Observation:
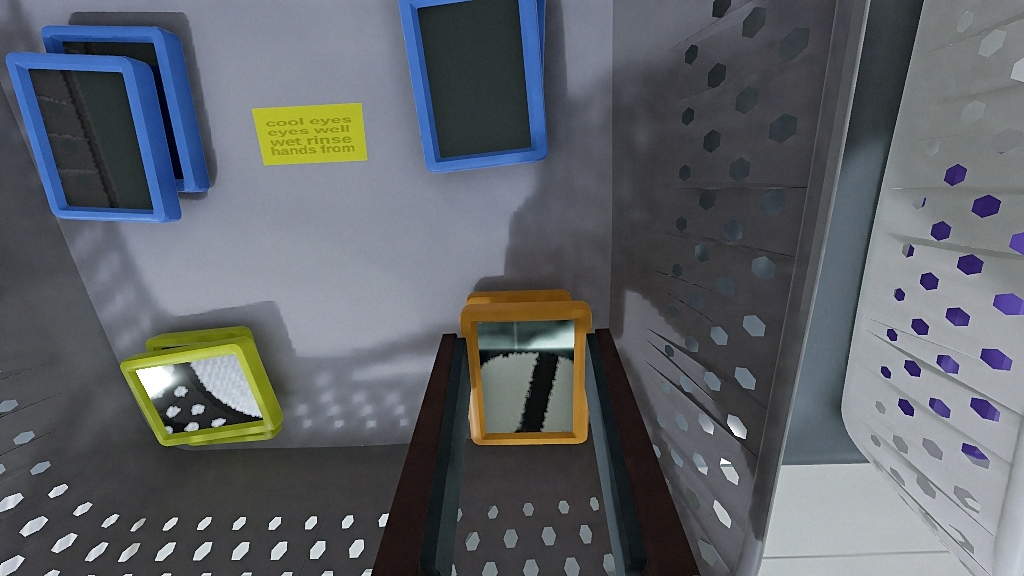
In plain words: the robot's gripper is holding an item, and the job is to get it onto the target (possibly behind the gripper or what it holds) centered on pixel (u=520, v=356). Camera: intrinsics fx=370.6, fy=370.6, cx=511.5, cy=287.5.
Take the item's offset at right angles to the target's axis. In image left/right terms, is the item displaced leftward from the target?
No
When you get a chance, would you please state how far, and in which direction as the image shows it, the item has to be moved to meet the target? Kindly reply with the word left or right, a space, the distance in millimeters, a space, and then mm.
left 2.3 mm
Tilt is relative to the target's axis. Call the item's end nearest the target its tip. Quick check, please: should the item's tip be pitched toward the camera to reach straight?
No
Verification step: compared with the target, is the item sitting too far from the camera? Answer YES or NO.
NO
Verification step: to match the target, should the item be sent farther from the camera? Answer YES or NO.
YES
